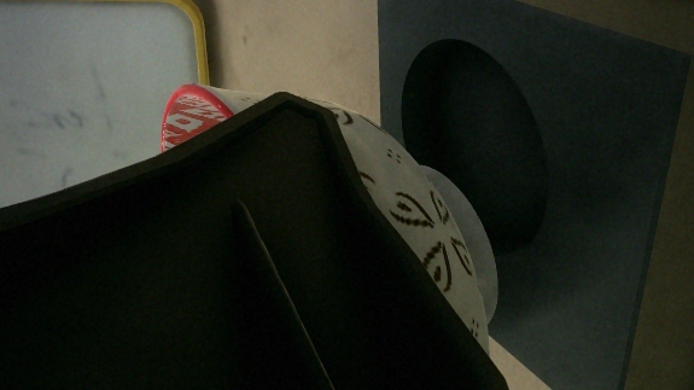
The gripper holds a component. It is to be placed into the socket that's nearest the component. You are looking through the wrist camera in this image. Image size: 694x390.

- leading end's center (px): (441, 247)
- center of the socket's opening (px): (465, 150)
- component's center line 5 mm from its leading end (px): (426, 253)
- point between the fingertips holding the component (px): (249, 115)
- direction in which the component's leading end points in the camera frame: [0.86, -0.28, 0.42]
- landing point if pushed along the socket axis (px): (471, 234)
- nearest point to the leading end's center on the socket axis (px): (432, 161)
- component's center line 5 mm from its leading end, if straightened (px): (426, 254)
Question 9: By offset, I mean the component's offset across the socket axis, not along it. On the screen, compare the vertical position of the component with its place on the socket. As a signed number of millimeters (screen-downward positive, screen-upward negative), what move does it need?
-22 mm
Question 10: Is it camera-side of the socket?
No.
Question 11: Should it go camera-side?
Yes.
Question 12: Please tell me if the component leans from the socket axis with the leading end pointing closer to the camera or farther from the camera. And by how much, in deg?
0 degrees
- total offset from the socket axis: 26 mm
